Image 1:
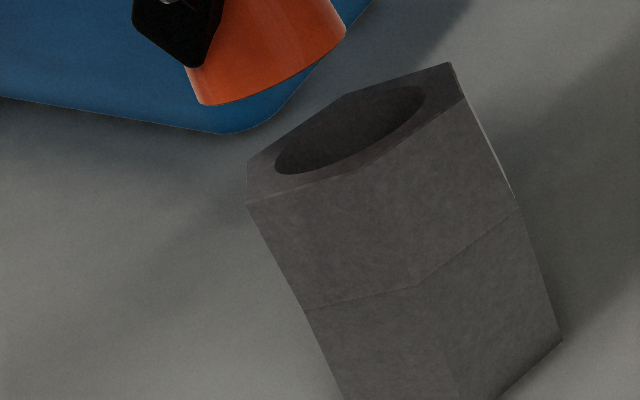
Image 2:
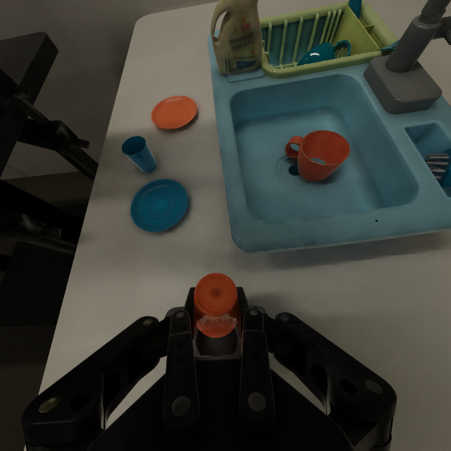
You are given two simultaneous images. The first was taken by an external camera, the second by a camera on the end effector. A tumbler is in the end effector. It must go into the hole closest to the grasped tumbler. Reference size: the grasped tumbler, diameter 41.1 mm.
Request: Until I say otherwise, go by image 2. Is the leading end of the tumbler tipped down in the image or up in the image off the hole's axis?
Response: up
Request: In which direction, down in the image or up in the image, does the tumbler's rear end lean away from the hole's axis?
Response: down
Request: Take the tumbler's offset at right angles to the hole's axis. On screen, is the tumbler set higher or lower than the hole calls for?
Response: higher
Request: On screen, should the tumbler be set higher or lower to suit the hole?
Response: lower
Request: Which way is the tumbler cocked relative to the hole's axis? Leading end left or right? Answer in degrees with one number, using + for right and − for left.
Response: 0
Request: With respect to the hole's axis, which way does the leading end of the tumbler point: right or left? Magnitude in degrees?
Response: 0°
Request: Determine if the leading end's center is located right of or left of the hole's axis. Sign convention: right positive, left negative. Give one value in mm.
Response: -0.9
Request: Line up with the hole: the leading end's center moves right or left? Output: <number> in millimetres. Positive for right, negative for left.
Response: 0.9
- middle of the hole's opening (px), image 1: (349, 129)
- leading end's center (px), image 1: (272, 64)
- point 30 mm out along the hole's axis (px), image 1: (294, 22)
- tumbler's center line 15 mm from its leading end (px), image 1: (245, 11)
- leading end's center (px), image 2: (216, 312)
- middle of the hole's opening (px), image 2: (217, 335)
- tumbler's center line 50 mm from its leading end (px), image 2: (215, 293)
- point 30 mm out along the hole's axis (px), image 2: (216, 328)
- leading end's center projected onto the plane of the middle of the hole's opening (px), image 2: (216, 318)
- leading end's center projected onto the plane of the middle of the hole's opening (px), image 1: (309, 135)
